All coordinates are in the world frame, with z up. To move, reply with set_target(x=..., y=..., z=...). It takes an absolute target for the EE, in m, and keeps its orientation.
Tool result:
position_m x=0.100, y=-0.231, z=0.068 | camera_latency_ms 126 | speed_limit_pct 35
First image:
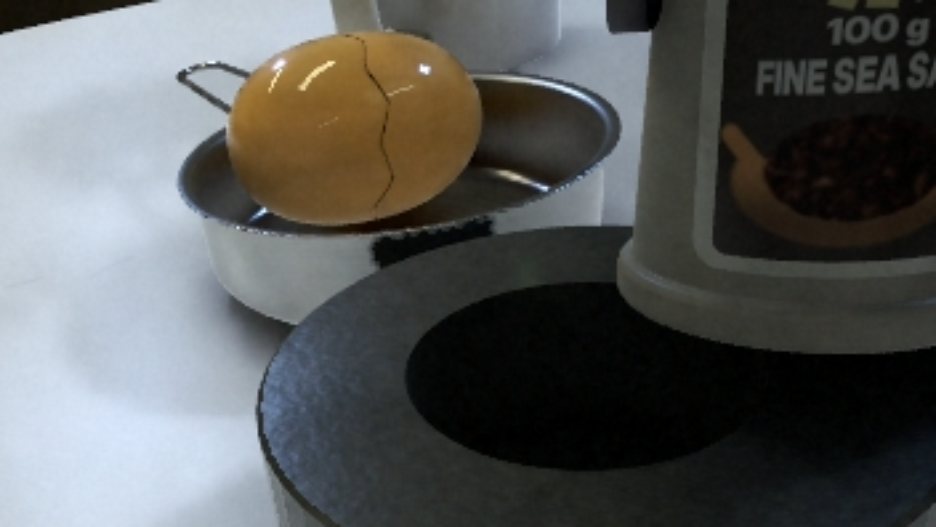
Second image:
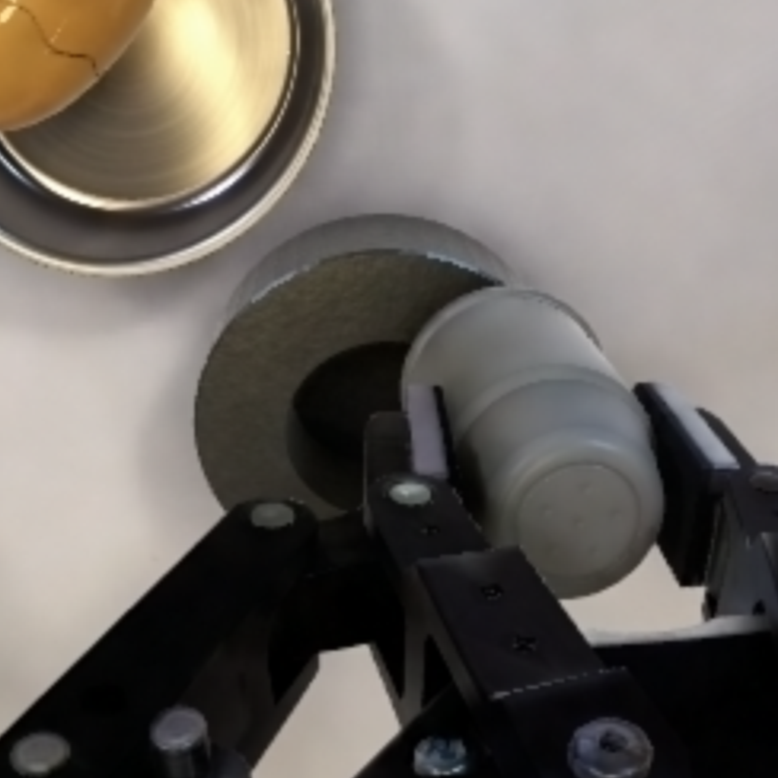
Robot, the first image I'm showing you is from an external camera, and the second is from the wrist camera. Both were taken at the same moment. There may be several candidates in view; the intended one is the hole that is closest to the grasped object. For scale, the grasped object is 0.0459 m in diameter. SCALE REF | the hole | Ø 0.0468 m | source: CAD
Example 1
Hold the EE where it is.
set_target(x=0.100, y=-0.231, z=0.068)

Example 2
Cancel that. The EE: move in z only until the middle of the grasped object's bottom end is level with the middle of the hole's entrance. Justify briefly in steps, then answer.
Now at x=0.100, y=-0.231, z=0.068
Move by x=0.000, y=0.000, z=-0.006
x: 0.100 + 0.000 = 0.100
y: -0.231 + 0.000 = -0.231
z: 0.068 - 0.006 = 0.062
Final answer: set_target(x=0.100, y=-0.231, z=0.062)

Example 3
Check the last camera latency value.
126 ms
